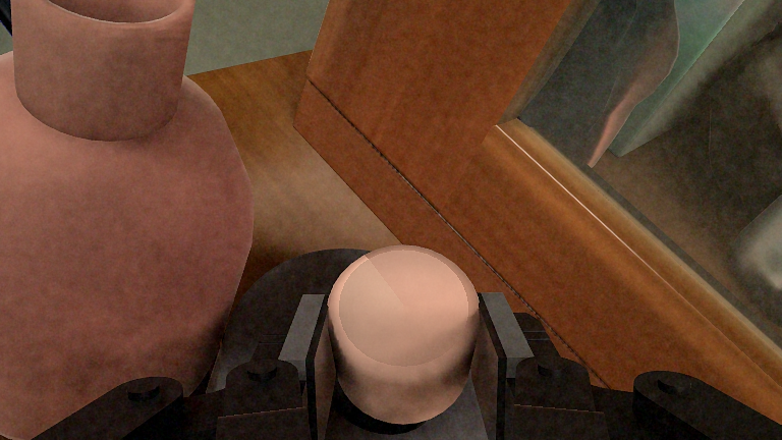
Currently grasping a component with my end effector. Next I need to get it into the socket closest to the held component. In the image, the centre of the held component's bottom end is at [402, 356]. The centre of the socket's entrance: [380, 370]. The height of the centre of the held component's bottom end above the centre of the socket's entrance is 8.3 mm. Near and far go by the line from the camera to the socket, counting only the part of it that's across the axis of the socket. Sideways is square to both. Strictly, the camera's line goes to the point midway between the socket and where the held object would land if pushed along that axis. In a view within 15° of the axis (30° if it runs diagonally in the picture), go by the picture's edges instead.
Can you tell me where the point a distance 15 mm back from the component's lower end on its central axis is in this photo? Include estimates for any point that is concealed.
[403, 330]
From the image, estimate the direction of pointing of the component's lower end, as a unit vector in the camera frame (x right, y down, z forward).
[0.01, 0.57, 0.82]
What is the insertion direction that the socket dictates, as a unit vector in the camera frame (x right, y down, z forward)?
[-0.34, 0.65, 0.68]
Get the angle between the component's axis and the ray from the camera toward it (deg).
23
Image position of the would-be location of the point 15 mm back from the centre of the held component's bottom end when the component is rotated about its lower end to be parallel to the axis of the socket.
[425, 323]
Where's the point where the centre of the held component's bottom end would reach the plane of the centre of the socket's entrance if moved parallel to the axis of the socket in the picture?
[391, 373]
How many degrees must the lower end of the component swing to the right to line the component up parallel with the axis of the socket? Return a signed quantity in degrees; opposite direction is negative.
-13
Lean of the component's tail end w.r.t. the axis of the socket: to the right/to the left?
left
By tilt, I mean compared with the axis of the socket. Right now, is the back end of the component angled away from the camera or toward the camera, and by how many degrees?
Toward the camera, 18 degrees
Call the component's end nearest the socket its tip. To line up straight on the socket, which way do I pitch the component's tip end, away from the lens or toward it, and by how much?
Toward the lens, 18°
